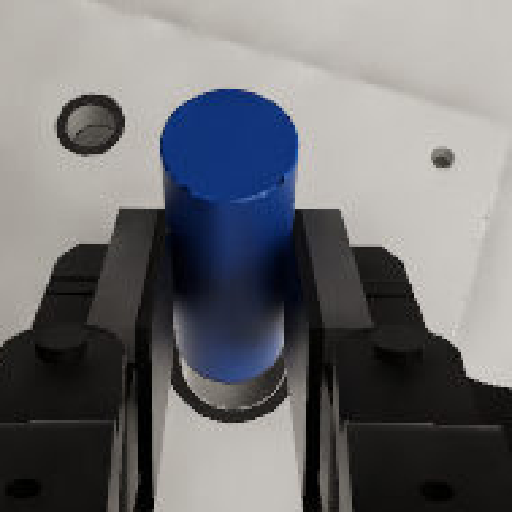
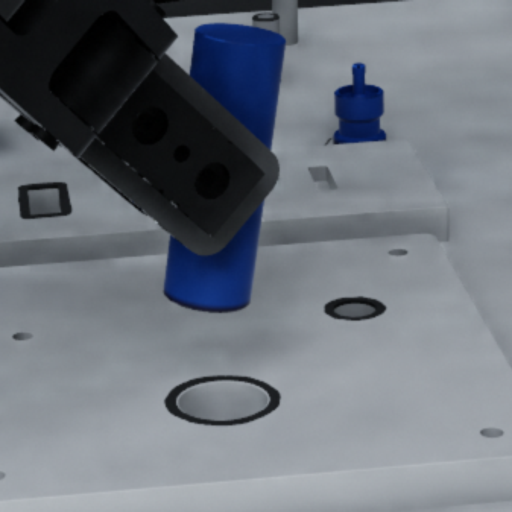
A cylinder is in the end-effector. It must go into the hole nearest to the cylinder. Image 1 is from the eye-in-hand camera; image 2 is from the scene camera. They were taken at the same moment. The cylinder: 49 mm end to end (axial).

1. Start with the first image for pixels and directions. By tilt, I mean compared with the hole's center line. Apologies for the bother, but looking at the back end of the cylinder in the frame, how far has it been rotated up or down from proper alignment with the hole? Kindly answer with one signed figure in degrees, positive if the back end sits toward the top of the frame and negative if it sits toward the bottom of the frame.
+10°
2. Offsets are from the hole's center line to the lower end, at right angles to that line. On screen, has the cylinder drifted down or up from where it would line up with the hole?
Down
